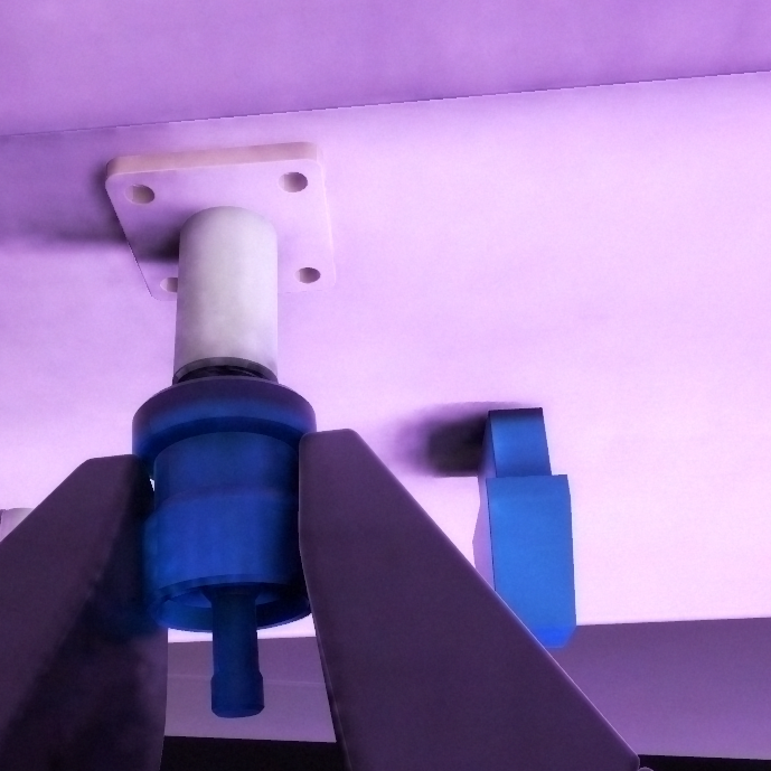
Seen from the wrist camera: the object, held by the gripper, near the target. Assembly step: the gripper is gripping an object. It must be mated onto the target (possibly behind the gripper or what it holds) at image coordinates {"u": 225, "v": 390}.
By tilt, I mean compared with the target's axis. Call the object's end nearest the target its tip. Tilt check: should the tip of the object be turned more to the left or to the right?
right
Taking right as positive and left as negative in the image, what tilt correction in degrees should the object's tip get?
3°
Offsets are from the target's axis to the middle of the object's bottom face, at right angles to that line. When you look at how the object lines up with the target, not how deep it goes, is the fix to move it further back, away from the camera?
Yes
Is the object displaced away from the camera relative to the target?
No
